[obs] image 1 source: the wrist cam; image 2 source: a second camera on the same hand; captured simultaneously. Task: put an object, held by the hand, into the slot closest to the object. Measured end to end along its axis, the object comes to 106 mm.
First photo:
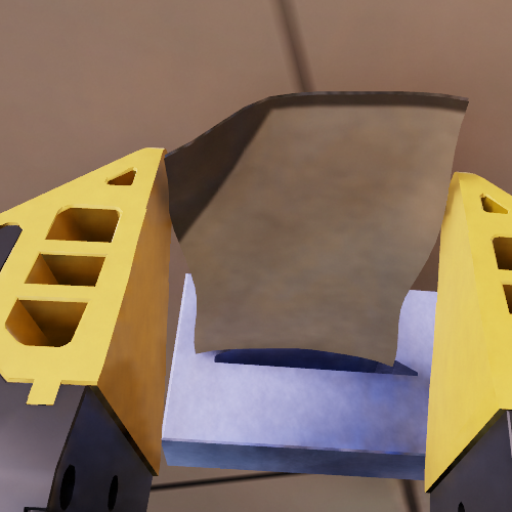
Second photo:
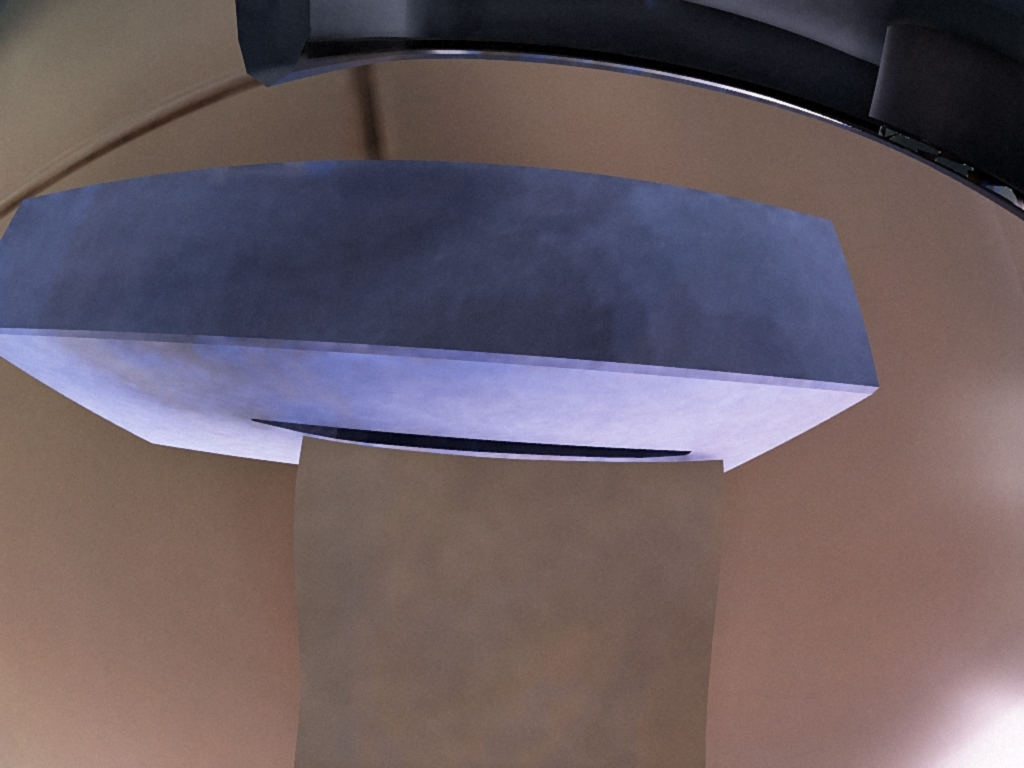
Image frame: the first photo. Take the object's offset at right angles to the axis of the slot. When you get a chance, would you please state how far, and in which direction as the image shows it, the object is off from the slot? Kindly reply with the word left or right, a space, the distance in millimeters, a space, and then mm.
left 7 mm

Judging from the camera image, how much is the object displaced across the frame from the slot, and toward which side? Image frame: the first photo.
7 mm toward the left
